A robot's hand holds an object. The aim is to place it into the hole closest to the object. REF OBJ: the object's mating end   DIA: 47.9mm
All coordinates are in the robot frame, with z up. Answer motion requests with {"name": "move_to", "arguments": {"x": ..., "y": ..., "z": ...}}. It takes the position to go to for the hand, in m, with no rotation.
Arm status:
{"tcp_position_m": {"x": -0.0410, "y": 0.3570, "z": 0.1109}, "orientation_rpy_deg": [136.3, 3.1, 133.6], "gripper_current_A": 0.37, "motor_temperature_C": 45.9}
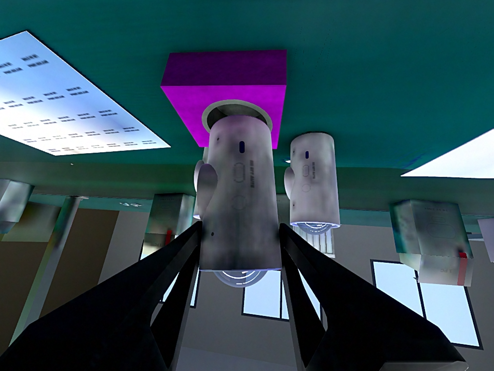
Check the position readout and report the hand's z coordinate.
0.1109 m

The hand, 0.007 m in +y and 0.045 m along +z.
{"name": "move_to", "arguments": {"x": -0.0410, "y": 0.3640, "z": 0.1559}}
